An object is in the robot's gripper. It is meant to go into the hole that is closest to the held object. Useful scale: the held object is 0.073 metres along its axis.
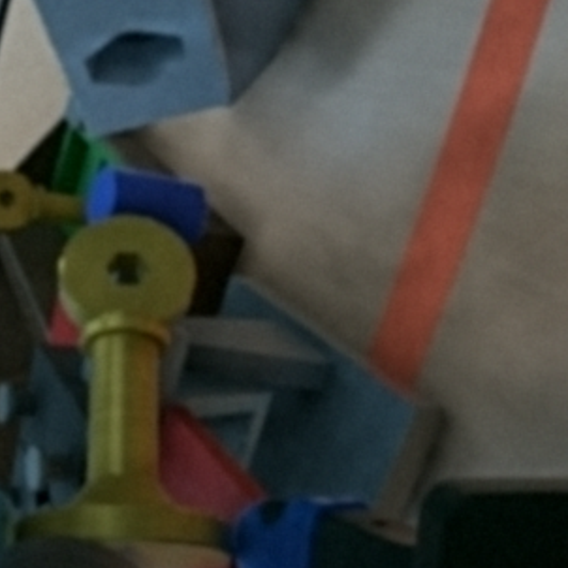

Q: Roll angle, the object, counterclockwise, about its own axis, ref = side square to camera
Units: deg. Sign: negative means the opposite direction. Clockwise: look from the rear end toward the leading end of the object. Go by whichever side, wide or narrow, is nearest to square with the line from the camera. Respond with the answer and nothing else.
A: -3
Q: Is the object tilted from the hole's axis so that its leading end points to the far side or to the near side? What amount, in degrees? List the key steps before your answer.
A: Leading end at (128, 224)
50 mm back along its center line: (122, 441)
If it were straight, that would be at (126, 413)
The difference has a component of 34.0 px to the far side
At about 2.99 px/mm, that's 34.0 / 2.99 = 11.4 mm
Its rear end leans asin(11.4 / 50) = 13° that way, so its leading end points to the near side
So: Near side, 13°
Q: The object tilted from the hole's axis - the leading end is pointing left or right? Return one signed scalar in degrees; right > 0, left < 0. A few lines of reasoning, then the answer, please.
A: Leading end at (128, 224)
50 mm back along its center line: (122, 441)
If it were straight, that would be at (126, 413)
The difference has a component of 4.0 px left
At about 5.45 px/mm, that's 4.0 / 5.45 = 0.7 mm
Its rear end leans asin(0.7 / 50) = 1° that way, so its leading end points right
So: 1
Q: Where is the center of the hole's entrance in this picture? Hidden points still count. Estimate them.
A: (135, 59)
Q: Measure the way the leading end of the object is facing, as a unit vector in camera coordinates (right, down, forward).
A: [-0.04, -0.94, 0.33]
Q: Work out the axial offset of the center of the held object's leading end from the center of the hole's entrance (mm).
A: 76.1 mm
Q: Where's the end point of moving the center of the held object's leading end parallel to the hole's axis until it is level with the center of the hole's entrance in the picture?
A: (133, 59)
